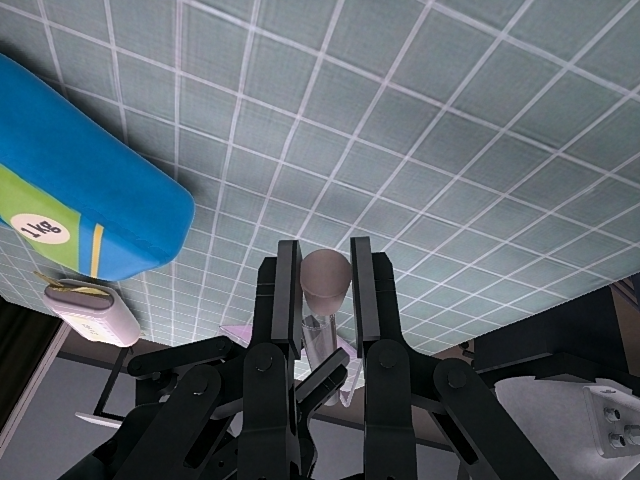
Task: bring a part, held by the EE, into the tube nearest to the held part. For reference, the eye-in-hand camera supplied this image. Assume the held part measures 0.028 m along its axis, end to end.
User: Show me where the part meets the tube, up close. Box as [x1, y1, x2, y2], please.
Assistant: [270, 250, 390, 370]
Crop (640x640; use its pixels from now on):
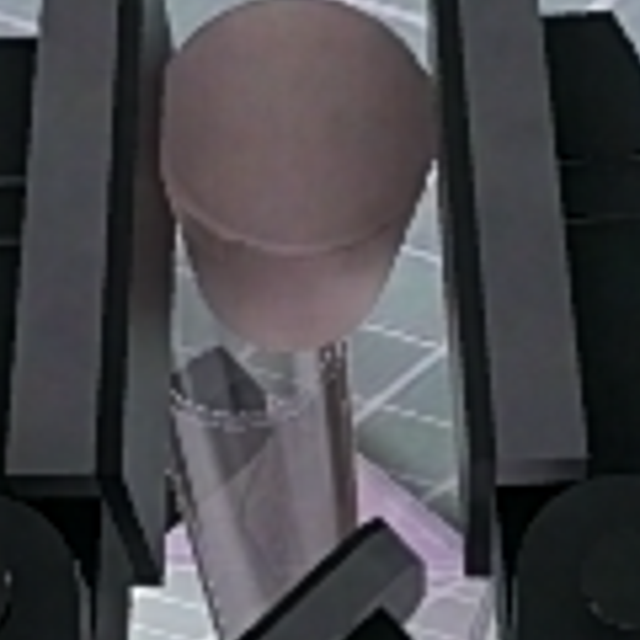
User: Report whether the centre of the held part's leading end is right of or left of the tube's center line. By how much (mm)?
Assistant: Right, 5.1 mm
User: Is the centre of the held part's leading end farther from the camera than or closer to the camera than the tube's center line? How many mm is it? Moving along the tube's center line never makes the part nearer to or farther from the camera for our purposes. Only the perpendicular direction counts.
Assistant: Closer, 4.1 mm
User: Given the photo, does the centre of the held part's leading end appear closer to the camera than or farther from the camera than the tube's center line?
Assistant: Closer
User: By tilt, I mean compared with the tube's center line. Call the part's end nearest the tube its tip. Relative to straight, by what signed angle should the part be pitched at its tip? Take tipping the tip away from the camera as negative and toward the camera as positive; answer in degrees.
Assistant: +4.0°
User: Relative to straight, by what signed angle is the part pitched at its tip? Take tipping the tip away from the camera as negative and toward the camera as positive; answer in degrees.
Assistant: -4.0°
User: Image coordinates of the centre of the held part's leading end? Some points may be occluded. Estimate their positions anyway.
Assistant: (290, 260)
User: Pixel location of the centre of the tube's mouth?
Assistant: (238, 319)
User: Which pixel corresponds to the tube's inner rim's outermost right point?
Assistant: (333, 305)
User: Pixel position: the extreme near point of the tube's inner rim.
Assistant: (250, 411)
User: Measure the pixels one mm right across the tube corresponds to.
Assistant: 11.4
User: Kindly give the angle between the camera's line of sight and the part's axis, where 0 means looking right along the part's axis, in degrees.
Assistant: 20.3 degrees
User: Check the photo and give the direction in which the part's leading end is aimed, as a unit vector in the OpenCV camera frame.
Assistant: [0.00, 0.48, 0.88]
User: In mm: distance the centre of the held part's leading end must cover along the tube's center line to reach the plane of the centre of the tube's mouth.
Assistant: 20.3 mm
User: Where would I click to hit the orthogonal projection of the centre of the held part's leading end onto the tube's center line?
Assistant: (221, 222)
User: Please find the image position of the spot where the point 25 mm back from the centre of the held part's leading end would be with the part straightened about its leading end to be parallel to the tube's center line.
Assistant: (274, 113)
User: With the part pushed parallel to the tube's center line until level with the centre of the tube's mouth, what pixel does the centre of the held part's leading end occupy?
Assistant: (301, 355)
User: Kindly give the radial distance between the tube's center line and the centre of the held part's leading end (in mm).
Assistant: 6.5 mm
